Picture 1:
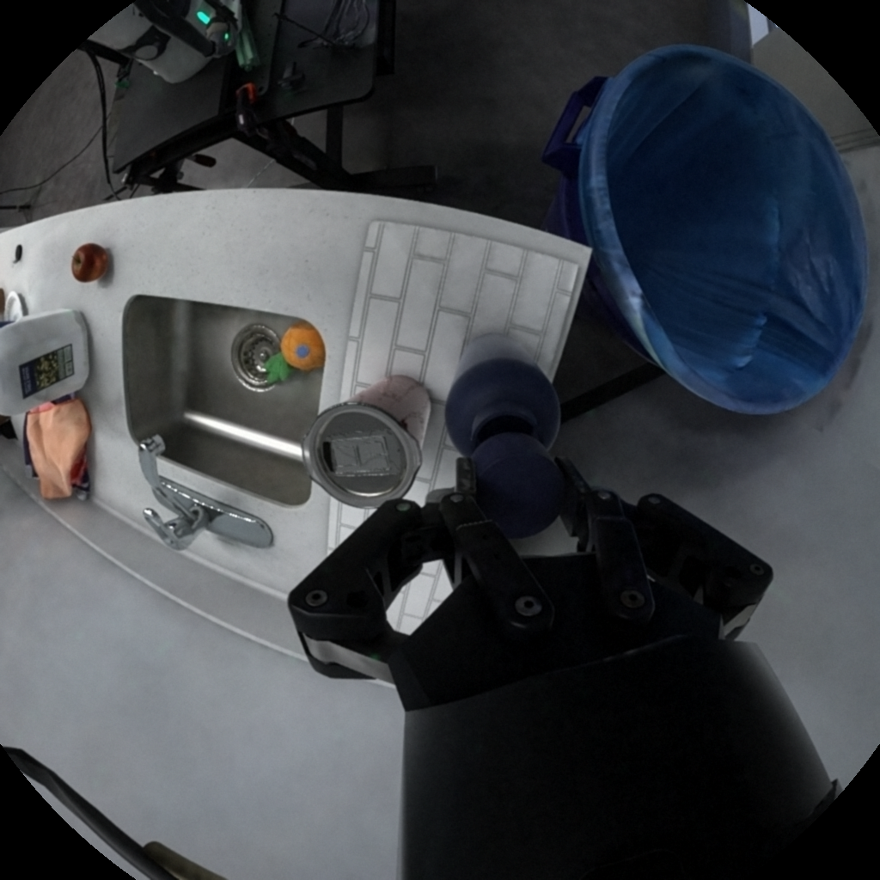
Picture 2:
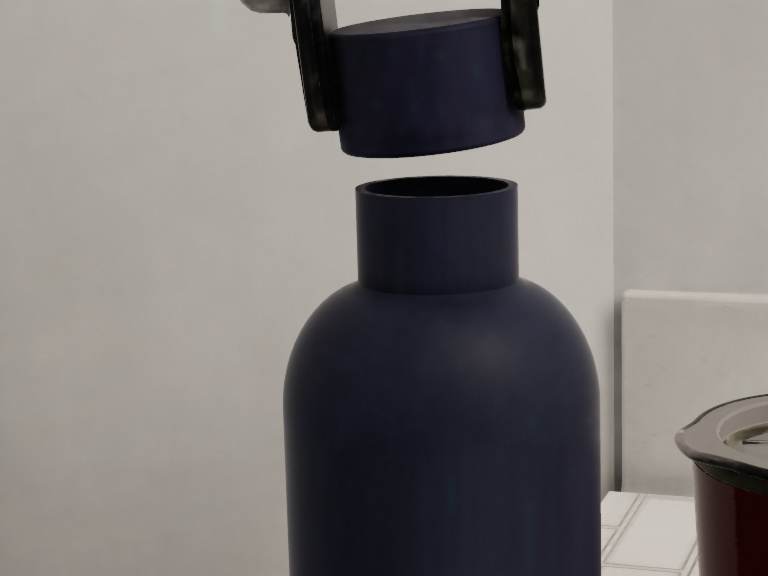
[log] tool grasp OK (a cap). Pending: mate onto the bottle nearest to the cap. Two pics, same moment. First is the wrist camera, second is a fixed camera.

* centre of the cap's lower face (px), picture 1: x=509, y=472
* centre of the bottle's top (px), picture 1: x=507, y=446
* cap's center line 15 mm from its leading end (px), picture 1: x=514, y=486
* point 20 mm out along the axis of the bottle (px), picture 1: x=509, y=463
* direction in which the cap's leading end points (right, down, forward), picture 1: [0.02, -0.33, 0.94]
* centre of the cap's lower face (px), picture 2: x=433, y=141
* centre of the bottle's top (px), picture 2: x=436, y=186
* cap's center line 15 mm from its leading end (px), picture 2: x=425, y=76
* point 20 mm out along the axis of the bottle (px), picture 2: x=434, y=96
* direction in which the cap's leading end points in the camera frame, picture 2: [0.12, 0.97, 0.22]
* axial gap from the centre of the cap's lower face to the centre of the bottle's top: 9 mm
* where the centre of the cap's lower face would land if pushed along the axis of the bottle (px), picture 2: x=434, y=180
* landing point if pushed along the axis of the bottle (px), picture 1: x=508, y=464
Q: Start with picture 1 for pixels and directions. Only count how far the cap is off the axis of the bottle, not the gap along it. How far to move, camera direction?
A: 10 mm toward the camera.
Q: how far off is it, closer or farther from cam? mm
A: farther, 10 mm
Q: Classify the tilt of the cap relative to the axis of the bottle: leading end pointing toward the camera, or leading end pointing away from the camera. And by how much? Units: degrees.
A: 2 degrees away
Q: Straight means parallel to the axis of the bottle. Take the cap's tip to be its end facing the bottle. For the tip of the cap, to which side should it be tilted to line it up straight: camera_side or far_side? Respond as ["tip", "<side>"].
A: ["tip", "camera_side"]
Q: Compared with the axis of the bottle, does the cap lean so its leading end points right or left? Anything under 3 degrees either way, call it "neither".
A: left
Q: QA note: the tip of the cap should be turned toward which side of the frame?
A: Right
